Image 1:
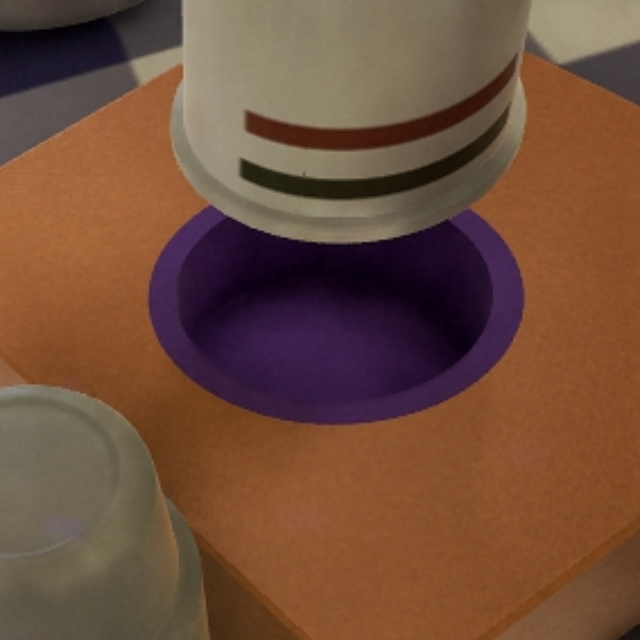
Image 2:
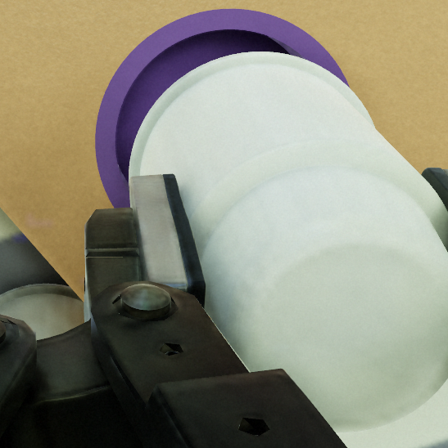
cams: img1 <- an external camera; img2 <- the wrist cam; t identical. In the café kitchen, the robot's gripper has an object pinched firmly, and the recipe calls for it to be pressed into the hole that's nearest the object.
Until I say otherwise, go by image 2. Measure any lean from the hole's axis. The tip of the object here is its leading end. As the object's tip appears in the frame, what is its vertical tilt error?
Tip tilted up
